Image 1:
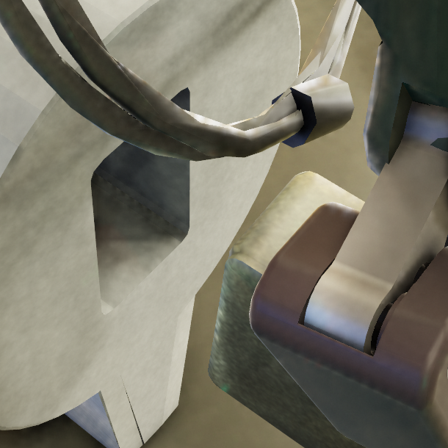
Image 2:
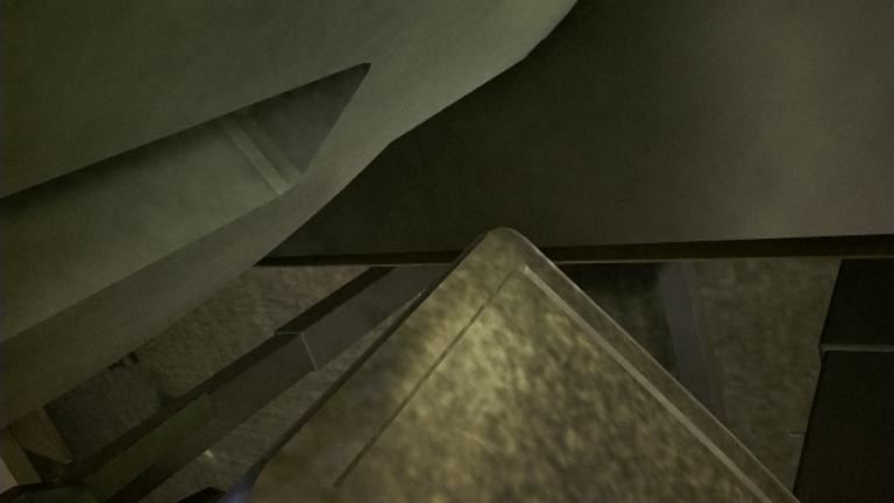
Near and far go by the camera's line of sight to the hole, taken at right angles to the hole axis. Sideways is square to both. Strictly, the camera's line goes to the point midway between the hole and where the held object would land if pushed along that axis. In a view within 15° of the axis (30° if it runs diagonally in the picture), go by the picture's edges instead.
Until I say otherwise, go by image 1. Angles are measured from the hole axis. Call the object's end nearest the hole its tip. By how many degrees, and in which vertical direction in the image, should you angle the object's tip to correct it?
2° up
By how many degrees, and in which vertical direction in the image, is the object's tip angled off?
2° down
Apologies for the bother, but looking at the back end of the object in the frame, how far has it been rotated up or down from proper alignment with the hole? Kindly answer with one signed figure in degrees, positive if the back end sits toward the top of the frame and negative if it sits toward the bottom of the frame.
+2°
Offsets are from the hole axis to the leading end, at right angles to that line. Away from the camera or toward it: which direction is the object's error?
Away from the camera.
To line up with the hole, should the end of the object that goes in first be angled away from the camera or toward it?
away
